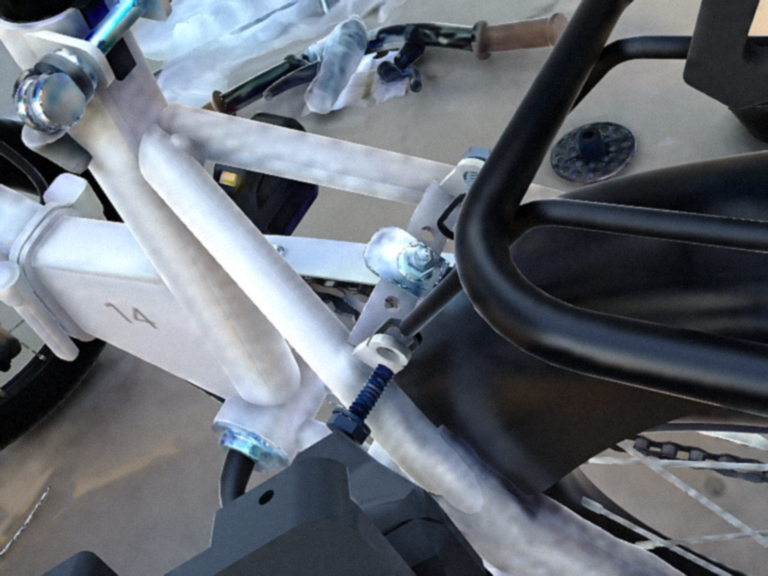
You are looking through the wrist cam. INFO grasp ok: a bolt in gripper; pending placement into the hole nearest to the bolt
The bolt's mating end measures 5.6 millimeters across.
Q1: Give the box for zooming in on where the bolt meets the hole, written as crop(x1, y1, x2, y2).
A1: crop(300, 340, 440, 480)
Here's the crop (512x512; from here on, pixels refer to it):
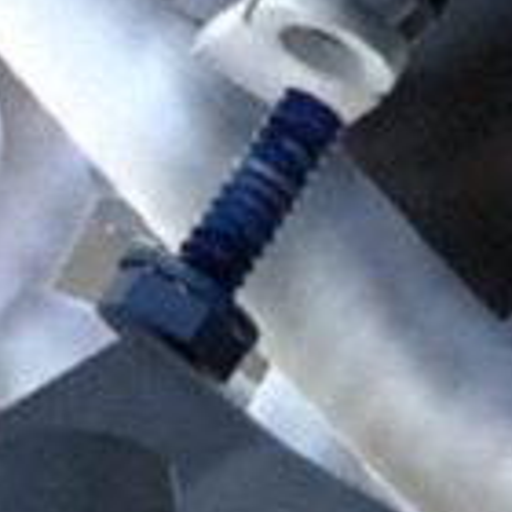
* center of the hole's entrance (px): (321, 52)
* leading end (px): (314, 110)
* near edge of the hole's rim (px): (330, 34)
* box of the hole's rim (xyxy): [278, 25, 364, 79]
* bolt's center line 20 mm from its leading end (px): (171, 327)
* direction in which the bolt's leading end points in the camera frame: [0.53, -0.75, 0.40]
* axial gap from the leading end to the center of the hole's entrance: 3.7 mm
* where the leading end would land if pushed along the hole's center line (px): (334, 69)
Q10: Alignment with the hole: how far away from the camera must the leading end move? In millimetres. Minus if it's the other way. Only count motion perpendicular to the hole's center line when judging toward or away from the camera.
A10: -1.7
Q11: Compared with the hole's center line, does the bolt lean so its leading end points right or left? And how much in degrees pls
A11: right, 7°
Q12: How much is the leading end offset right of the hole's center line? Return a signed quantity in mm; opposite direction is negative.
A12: 1.5
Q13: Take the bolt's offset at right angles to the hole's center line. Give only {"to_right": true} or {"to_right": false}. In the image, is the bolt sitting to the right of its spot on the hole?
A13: {"to_right": true}
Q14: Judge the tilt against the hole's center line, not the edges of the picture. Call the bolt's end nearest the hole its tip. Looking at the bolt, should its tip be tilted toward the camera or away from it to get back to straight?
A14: away
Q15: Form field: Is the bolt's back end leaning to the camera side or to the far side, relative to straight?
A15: The back end leans 5° to the far side.
